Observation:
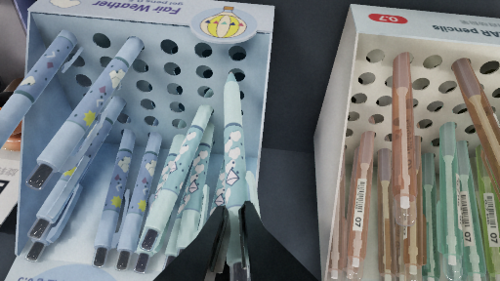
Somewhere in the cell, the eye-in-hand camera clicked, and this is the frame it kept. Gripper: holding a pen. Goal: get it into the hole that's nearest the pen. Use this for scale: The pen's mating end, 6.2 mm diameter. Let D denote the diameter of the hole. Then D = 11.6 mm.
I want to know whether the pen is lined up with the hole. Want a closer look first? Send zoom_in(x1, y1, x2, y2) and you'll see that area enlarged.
zoom_in(190, 20, 290, 120)
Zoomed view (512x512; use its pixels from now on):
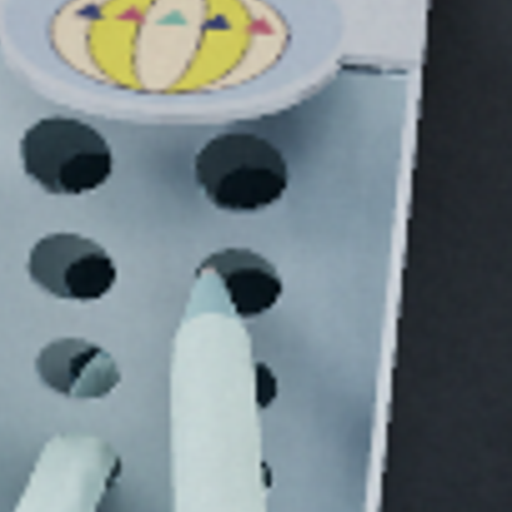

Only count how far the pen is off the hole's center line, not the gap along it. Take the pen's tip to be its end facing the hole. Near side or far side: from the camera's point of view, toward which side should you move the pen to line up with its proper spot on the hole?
Far side

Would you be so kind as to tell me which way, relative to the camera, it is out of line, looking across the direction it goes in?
Toward the camera

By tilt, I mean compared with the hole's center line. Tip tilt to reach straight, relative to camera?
2° away from the camera.

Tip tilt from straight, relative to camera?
2° toward the camera.

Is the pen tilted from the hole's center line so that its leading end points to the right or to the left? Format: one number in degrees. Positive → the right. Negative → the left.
-8

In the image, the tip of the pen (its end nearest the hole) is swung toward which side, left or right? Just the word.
left
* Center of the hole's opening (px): (238, 285)
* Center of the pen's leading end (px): (208, 273)
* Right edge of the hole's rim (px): (282, 293)
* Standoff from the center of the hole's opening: 2.8 mm
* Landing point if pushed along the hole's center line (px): (210, 261)
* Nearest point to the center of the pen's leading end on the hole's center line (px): (236, 297)
